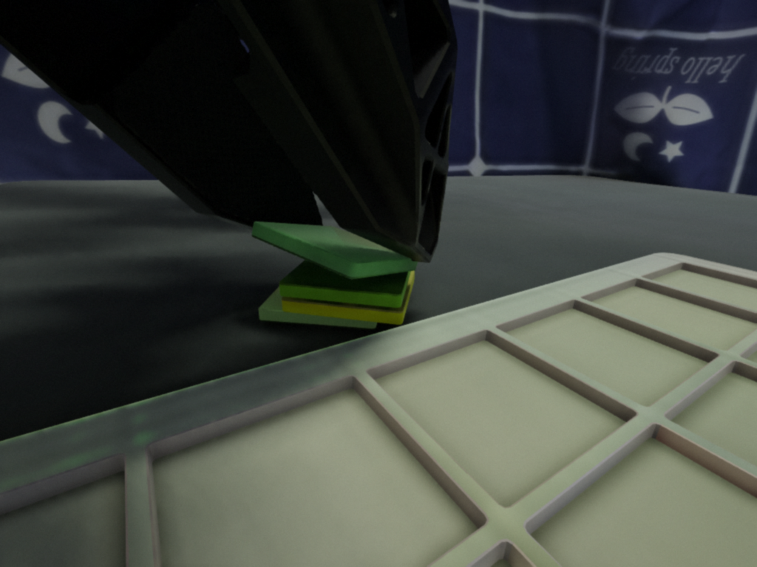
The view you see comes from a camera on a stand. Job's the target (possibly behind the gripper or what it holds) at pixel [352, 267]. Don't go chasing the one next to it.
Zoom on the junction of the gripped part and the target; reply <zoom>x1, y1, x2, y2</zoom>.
<zoom>160, 110, 460, 410</zoom>
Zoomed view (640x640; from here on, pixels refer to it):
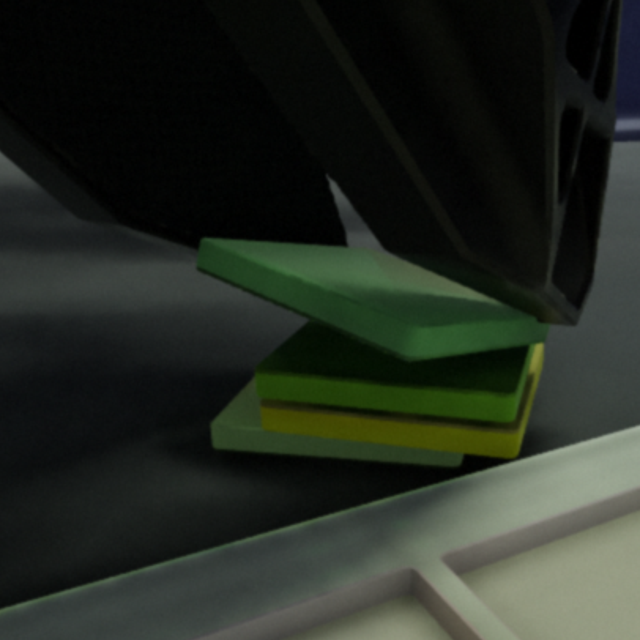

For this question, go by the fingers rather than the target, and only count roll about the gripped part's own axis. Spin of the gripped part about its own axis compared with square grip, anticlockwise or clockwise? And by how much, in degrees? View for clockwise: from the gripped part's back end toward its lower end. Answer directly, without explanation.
2° anticlockwise

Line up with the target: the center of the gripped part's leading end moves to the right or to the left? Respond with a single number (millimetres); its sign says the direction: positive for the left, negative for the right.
-3

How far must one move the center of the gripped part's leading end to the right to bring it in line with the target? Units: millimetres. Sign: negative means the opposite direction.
3

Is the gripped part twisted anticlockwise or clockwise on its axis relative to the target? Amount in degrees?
23° clockwise

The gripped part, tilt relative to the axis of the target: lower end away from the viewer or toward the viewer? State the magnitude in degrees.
5° toward

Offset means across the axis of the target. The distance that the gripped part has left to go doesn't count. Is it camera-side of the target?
Yes.

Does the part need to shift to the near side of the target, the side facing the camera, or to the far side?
far

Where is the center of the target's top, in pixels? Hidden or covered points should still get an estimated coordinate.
(412, 336)

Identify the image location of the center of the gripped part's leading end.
(380, 308)

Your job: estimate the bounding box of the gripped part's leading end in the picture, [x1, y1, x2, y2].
[191, 269, 547, 363]

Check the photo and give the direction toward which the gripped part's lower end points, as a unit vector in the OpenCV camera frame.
[-0.25, 0.93, 0.25]

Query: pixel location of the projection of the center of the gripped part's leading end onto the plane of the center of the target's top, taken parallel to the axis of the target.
(381, 355)

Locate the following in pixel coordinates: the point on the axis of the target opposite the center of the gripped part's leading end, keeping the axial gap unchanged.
(412, 292)
